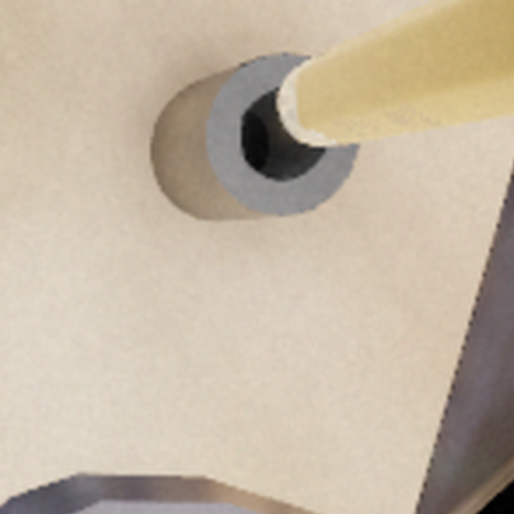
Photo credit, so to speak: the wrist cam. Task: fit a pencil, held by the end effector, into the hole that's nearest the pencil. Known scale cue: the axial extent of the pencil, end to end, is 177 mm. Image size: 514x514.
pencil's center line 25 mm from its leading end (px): (365, 88)
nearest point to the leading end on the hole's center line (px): (370, 113)
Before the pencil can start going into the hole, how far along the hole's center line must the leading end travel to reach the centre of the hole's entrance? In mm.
Unclear when looking along the axis: about 23 to 47 mm. A look from the side would settle it.
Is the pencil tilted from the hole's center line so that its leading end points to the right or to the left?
right
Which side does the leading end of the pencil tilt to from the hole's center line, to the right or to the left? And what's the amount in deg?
6.2° right
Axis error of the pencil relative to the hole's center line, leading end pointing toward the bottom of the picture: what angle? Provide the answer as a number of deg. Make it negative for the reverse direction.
-1.3
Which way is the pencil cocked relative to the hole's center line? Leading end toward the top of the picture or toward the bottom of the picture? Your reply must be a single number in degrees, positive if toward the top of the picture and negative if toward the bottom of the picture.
1.3
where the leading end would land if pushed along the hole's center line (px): (240, 124)
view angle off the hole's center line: 13.3°
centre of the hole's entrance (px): (284, 133)
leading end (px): (320, 102)
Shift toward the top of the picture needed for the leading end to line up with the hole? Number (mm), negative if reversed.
-0.9
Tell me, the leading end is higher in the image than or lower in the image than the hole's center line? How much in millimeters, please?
0.9 mm higher
